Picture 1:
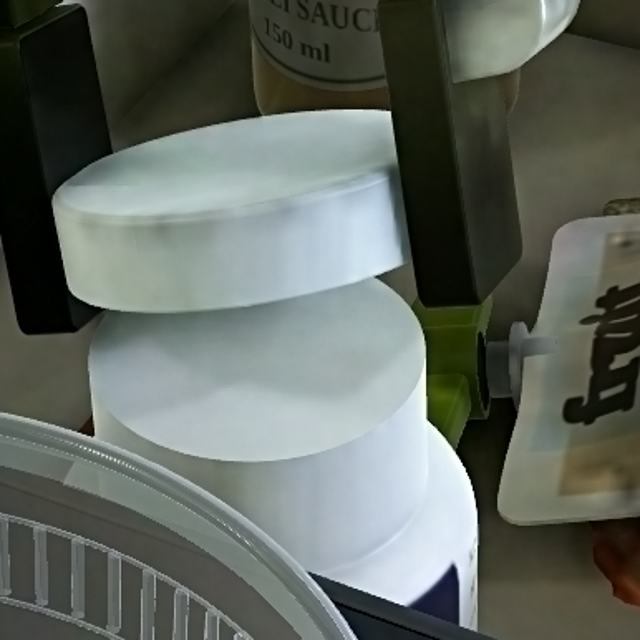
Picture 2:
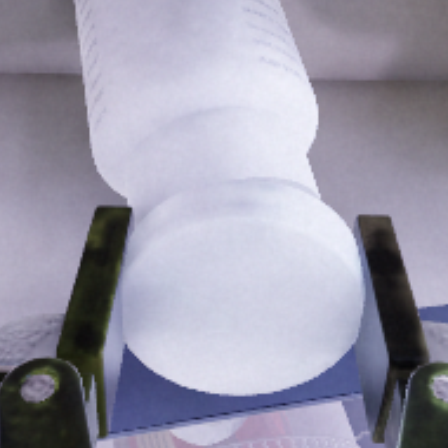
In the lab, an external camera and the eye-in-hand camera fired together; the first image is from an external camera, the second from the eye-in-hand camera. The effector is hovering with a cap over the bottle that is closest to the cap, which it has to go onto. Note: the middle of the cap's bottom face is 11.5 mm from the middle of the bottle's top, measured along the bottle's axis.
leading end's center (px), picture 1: [260, 252]
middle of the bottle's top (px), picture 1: [256, 351]
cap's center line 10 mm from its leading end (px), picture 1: [246, 172]
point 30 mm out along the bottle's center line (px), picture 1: [246, 146]
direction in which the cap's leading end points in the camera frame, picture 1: [0.17, 0.95, 0.27]
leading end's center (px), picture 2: [242, 272]
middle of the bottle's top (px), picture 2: [231, 233]
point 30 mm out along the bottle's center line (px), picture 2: [264, 371]
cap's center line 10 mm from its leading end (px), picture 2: [242, 310]
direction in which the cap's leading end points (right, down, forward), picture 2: [-0.04, -0.52, 0.85]
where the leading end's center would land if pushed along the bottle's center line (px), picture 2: [230, 222]
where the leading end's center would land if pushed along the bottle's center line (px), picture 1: [263, 328]
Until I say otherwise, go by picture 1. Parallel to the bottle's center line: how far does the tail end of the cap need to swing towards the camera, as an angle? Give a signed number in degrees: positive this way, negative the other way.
22
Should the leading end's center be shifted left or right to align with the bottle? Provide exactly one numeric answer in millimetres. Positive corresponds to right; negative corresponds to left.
-1.0
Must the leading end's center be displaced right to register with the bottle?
no
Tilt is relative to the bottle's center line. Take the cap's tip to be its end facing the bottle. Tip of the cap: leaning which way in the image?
Right
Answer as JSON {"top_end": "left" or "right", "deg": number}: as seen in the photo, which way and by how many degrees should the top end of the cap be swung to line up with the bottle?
{"top_end": "right", "deg": 7}
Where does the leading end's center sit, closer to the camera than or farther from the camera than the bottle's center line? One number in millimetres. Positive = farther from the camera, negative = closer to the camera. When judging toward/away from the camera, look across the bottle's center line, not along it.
4.6
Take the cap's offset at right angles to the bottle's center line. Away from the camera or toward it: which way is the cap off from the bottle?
away
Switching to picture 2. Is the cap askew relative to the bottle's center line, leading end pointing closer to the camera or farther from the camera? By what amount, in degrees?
farther, 20°
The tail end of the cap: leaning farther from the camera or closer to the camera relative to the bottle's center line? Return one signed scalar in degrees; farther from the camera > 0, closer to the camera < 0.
-20
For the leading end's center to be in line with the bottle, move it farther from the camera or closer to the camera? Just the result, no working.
farther
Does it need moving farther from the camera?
Yes.
